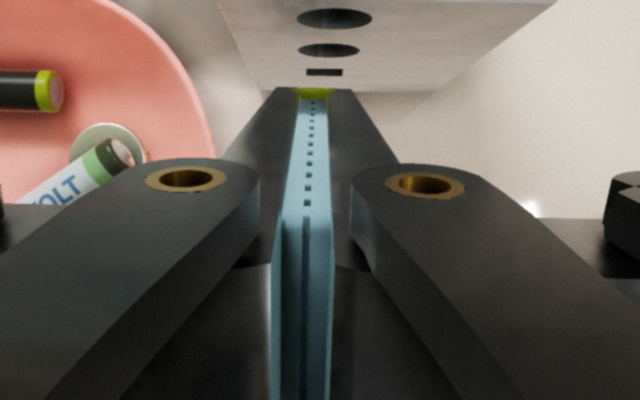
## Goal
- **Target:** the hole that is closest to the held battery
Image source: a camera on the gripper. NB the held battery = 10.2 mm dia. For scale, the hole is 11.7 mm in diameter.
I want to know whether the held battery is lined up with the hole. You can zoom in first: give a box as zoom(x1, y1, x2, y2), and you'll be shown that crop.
zoom(200, 0, 390, 190)
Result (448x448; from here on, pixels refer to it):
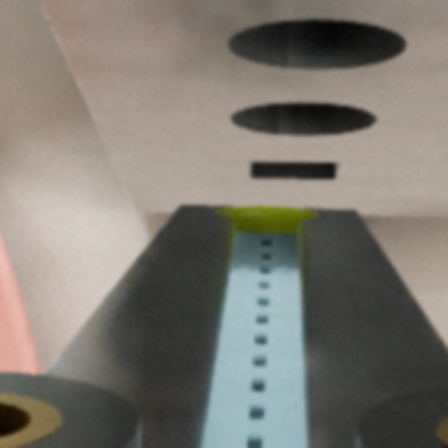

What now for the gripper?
Move the held battery 3 mm right and 4 mm away from the camera. Then push it straight in.
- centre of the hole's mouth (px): (303, 120)
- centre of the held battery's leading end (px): (266, 215)
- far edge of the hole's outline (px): (302, 135)
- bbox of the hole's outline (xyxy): [230, 102, 376, 135]
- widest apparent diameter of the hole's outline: 146 px
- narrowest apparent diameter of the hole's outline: 33 px
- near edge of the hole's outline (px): (304, 102)
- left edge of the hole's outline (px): (230, 119)
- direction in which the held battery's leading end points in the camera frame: [0.01, -1.00, 0.00]
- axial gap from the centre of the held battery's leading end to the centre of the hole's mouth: 8 mm
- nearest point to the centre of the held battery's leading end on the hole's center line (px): (302, 223)
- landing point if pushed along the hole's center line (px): (267, 109)
